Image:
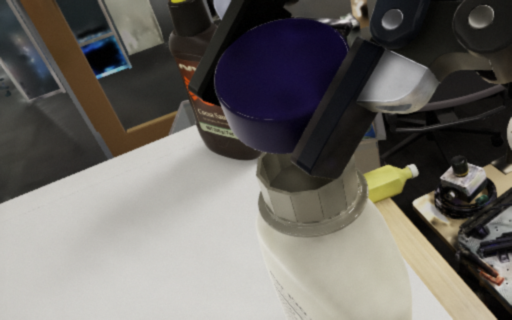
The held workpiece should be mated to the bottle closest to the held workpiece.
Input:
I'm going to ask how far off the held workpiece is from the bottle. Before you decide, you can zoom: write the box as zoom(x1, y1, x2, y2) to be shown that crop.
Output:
zoom(170, 0, 400, 230)
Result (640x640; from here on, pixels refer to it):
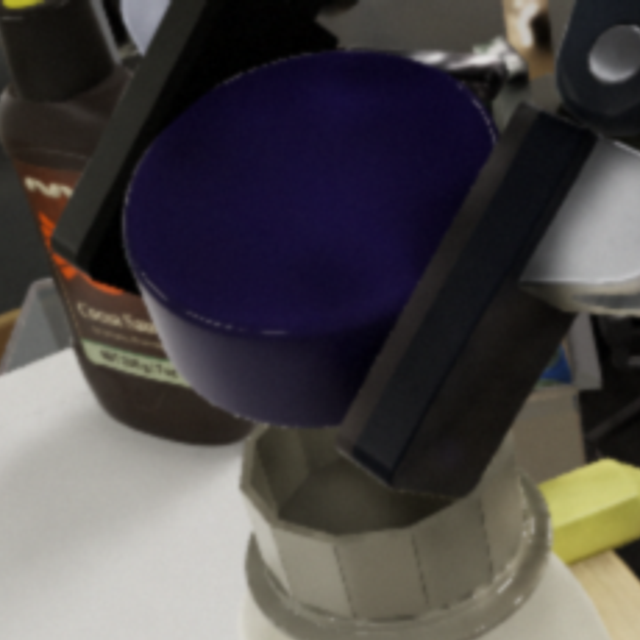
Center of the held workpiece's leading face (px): (331, 282)

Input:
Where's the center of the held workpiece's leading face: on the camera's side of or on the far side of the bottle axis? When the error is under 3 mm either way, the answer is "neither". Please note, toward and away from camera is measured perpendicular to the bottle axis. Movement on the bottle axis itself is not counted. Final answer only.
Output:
neither

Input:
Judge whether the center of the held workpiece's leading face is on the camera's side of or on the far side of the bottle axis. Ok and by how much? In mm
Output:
Far side, 0.4 mm
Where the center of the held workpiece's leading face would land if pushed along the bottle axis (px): (371, 443)
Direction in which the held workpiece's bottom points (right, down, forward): [0.24, 0.52, 0.82]

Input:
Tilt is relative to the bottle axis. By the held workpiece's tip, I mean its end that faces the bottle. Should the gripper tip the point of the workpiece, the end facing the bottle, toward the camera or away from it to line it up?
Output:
Toward the camera

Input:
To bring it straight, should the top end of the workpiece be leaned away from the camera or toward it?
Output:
Lean it 18 degrees away from the camera.
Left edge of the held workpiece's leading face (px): (160, 329)
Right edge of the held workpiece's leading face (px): (508, 234)
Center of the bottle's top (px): (373, 445)

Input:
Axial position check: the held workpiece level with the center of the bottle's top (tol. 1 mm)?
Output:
No
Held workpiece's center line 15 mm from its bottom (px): (306, 193)
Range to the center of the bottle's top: 15.8 cm
